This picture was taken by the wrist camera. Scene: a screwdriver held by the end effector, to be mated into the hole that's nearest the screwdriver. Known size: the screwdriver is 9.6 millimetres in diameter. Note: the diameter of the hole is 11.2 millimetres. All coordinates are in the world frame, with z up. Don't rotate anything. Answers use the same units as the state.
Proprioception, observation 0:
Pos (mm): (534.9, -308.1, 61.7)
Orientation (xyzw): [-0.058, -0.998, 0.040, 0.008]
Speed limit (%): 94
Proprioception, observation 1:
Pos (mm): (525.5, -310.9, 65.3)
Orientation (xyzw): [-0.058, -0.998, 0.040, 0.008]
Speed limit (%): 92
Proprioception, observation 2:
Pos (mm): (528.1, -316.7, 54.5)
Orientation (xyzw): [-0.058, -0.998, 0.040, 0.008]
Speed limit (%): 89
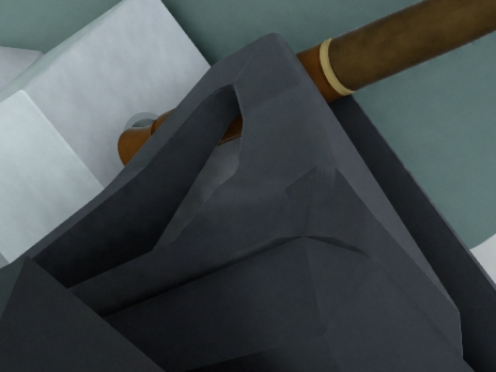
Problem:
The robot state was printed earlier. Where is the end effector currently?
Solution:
(528.1, -316.7, 54.5)
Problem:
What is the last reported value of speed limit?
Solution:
89%
